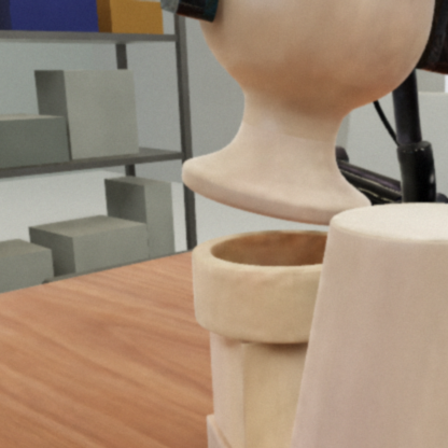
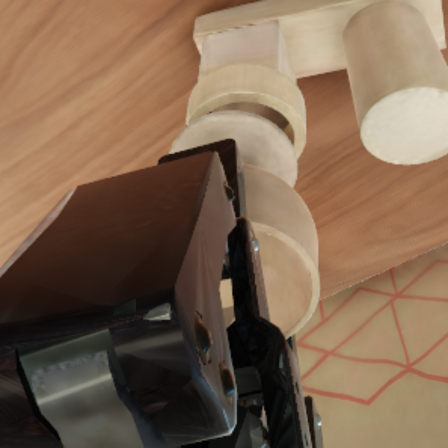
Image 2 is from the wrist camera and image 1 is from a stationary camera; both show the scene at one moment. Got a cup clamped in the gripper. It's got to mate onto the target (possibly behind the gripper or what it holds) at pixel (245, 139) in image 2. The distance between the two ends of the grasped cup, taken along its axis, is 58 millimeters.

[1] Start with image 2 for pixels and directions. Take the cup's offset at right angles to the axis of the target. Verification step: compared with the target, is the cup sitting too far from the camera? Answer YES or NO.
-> YES
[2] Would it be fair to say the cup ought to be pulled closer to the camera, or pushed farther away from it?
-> pulled
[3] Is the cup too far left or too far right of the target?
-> left
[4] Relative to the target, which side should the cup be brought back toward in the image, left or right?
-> Right
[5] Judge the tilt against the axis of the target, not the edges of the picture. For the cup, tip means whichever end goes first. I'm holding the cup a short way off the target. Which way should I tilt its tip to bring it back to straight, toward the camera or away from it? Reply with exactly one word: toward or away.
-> toward
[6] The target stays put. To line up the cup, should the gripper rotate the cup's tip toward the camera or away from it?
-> Rotate the tip 13° toward the camera.
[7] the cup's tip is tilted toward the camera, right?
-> no
